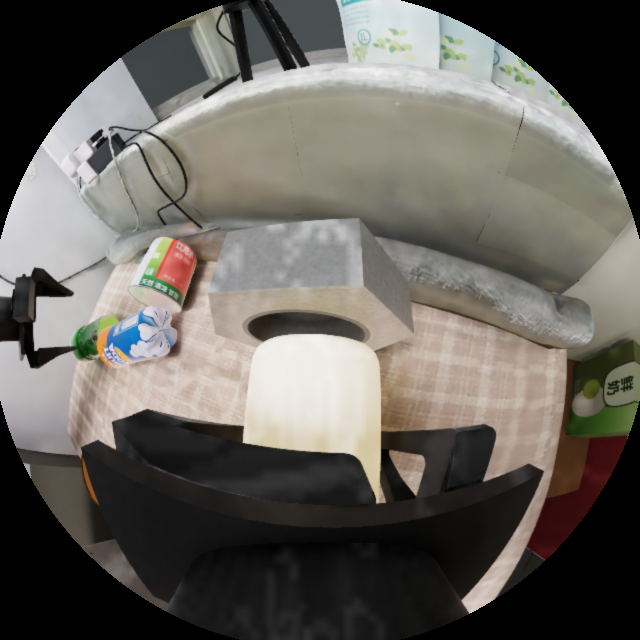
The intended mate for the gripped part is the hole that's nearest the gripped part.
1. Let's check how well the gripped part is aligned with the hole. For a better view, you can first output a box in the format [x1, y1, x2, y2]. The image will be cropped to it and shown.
[220, 240, 470, 490]
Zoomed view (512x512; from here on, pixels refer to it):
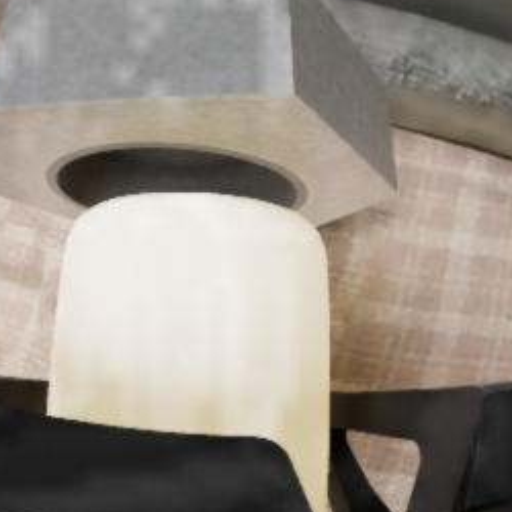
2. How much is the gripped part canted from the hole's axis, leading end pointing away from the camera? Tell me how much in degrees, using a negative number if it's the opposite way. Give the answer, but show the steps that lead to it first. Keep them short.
If it were straight, the gripped part would be seen about 76° from end-on
It's seen about 74° from end-on
Its rear end leans 76 - 74 = 2° closer to the camera, so its leading end points farther from the camera
=> 2
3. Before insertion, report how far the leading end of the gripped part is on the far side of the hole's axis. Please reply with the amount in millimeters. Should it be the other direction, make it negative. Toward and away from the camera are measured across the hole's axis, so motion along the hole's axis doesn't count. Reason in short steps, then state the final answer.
Leading end at (197, 228), hole at (176, 196)
Gap along the axis ≈ 14.2 mm
Pushed straight in, it lands at (199, 182)
Its miss has a component of 16.1 px closer to the camera
Scale that way ≈ 1.03 px/mm
Offset = 16.1 / 1.03 = 15.6 mm
=> -15.6
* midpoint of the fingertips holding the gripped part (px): (188, 412)
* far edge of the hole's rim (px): (176, 226)
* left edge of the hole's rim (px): (59, 188)
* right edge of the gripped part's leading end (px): (307, 233)
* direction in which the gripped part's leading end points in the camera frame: [0.04, -0.91, 0.41]
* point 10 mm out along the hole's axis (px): (173, 226)
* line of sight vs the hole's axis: 72 degrees
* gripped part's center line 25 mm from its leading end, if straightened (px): (192, 315)
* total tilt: 2 degrees
